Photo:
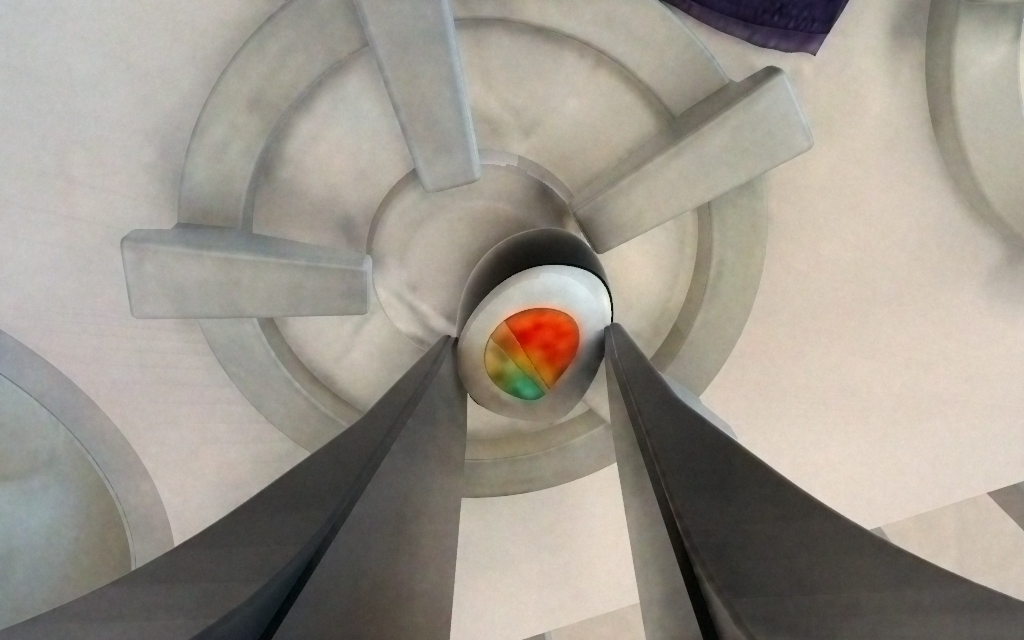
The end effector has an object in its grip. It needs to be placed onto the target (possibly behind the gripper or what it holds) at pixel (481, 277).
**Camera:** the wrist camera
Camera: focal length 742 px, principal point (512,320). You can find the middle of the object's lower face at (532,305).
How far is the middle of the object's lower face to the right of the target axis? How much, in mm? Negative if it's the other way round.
9.6
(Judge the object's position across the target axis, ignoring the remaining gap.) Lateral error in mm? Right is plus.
9.6 mm
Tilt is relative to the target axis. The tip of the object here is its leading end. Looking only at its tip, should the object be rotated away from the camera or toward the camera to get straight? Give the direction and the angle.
Toward the camera, 5°
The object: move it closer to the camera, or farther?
Closer
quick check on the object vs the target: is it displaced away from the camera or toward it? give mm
away from the camera, 2.4 mm
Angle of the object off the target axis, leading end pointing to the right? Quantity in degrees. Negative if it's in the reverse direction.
1
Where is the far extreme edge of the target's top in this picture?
(493,348)
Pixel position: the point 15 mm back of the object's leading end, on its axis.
(537,333)
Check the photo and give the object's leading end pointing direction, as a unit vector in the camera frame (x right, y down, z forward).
[-0.03, -0.36, 0.93]
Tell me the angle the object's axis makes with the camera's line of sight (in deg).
20
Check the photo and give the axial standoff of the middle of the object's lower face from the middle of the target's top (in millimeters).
13.2
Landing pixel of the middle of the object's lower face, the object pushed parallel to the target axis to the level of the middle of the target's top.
(526,280)
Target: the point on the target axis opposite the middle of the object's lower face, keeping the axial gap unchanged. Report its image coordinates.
(483,302)
